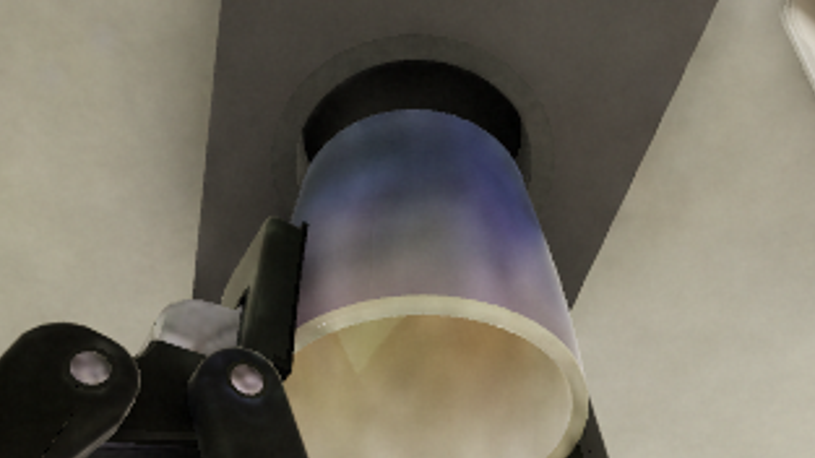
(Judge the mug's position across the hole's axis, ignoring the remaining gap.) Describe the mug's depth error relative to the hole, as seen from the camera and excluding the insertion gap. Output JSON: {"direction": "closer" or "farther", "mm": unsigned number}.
{"direction": "farther", "mm": 5}

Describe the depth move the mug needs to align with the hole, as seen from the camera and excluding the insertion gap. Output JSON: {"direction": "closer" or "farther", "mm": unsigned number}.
{"direction": "closer", "mm": 5}

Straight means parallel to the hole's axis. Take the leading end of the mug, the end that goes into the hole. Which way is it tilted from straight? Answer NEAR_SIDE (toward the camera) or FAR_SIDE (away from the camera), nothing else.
NEAR_SIDE

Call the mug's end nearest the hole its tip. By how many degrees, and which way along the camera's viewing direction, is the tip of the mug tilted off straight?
3.7° toward the camera
